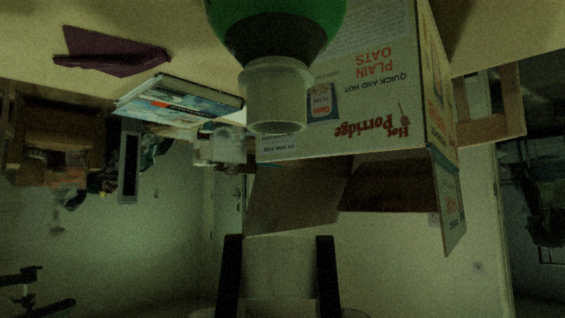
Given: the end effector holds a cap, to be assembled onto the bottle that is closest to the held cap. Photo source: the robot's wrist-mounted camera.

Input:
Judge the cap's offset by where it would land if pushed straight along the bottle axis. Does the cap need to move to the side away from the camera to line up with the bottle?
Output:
No
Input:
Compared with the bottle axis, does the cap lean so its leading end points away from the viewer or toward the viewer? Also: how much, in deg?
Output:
Away, 16 degrees
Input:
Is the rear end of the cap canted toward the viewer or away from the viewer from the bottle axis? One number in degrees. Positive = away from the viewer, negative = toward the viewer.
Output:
-16
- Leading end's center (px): (279, 241)
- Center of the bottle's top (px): (276, 128)
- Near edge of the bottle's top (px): (276, 120)
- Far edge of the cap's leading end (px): (279, 246)
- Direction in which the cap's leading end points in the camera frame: [0.00, -0.92, 0.40]
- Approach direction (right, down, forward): [-0.01, -0.99, 0.14]
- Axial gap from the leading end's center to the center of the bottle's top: 46.3 mm
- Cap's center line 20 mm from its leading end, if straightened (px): (279, 293)
